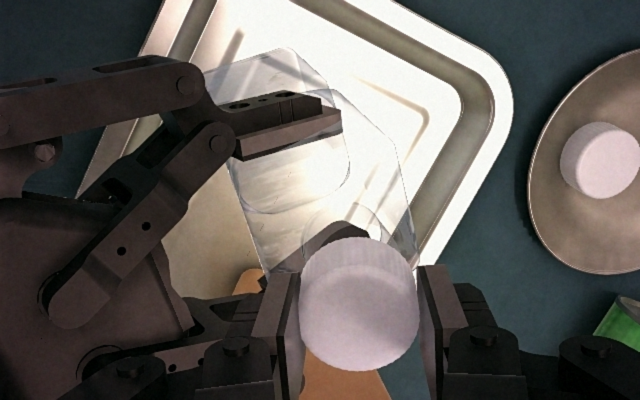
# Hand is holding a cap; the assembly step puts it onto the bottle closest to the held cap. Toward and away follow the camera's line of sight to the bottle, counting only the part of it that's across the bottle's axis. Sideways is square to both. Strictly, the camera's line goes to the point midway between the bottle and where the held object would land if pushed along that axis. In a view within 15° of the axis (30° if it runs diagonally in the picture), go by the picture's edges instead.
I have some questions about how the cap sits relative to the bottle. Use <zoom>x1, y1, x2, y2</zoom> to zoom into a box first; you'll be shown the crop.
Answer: <zoom>210, 110, 440, 340</zoom>
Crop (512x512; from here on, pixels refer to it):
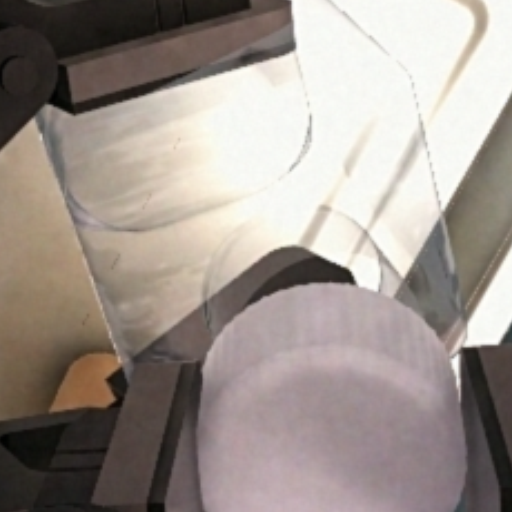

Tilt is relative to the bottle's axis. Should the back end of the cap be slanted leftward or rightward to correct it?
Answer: It should be slanted rightward.

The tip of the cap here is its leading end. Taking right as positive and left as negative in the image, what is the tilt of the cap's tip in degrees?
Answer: 14°
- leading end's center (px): x=327, y=397
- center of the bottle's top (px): x=291, y=289
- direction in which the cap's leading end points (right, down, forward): [0.04, -0.39, 0.92]
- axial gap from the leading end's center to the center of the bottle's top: 27.0 mm
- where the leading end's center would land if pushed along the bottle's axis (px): x=268, y=295
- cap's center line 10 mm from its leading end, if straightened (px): x=353, y=443
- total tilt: 16°
